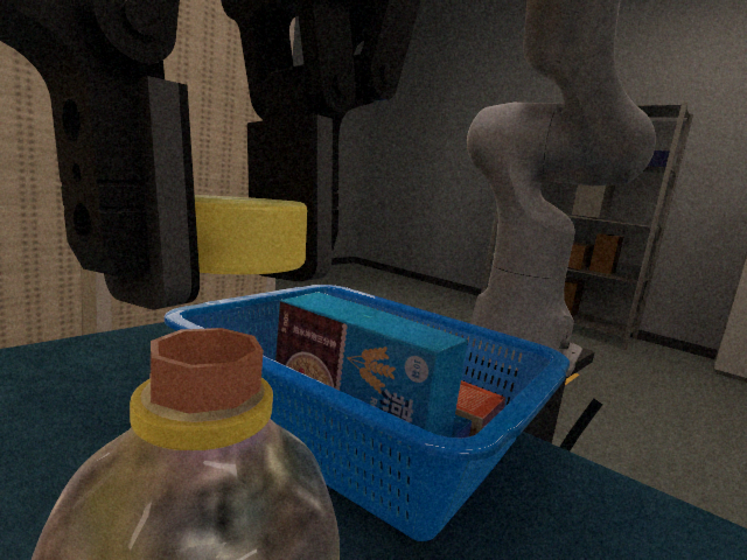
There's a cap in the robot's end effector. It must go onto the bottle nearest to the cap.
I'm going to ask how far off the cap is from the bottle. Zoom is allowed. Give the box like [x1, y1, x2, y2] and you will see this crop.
[80, 170, 360, 450]
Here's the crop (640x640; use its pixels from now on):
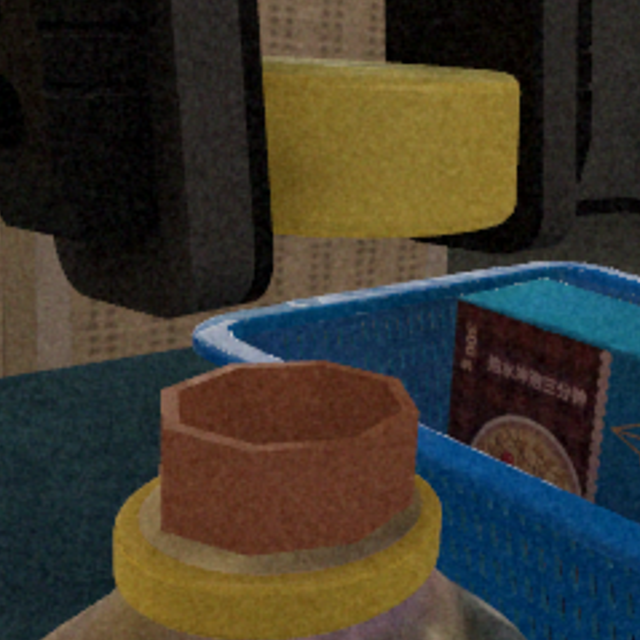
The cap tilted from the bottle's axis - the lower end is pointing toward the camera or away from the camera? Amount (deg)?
toward, 2 degrees
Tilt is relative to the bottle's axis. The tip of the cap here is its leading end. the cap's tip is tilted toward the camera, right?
yes
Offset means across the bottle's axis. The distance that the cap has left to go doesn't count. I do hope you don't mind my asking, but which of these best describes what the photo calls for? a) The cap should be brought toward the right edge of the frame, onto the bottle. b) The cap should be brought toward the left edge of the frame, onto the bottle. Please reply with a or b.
b
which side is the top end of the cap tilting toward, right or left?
left
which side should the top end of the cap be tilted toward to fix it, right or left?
right
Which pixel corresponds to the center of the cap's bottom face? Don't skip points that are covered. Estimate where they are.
(355, 212)
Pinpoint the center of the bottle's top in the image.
(291, 401)
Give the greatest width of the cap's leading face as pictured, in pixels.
334 px
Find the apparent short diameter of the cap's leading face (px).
51 px
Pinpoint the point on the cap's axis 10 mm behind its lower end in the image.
(356, 104)
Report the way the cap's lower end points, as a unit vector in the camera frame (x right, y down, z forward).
[-0.07, 0.98, 0.18]
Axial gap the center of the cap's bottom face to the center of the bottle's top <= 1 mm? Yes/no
no
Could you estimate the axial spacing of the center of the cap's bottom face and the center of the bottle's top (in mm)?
19.1 mm
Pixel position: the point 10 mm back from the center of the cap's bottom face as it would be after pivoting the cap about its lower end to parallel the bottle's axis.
(361, 105)
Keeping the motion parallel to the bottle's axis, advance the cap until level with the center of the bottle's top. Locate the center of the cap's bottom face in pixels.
(345, 404)
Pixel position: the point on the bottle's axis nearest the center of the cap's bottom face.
(299, 207)
